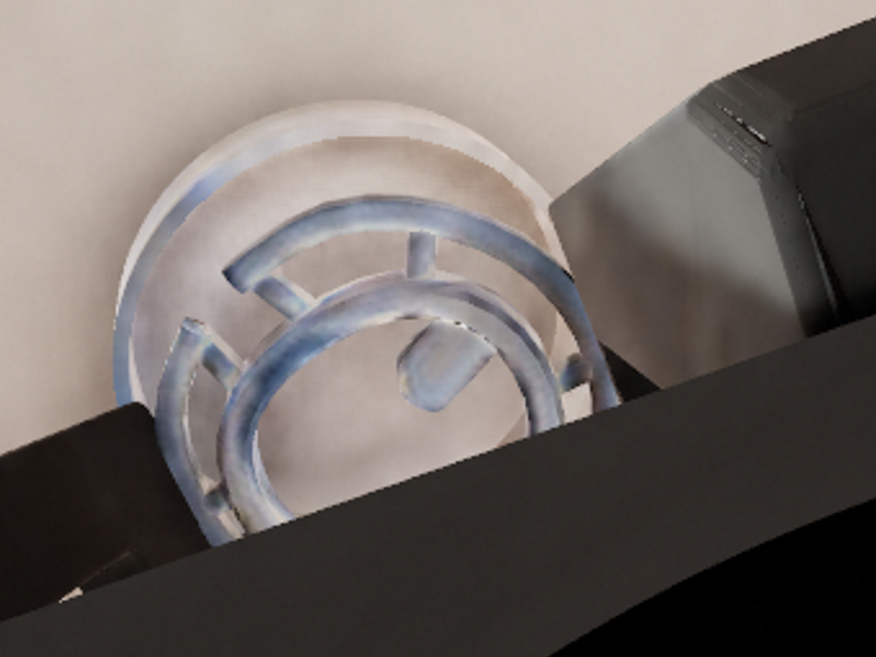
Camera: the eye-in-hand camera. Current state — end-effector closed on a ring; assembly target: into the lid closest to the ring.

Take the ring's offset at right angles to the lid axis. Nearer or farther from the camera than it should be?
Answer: nearer

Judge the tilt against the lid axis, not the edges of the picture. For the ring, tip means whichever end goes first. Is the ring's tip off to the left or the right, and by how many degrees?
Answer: The right, 10°

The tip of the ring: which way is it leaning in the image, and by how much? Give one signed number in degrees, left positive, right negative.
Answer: -10°
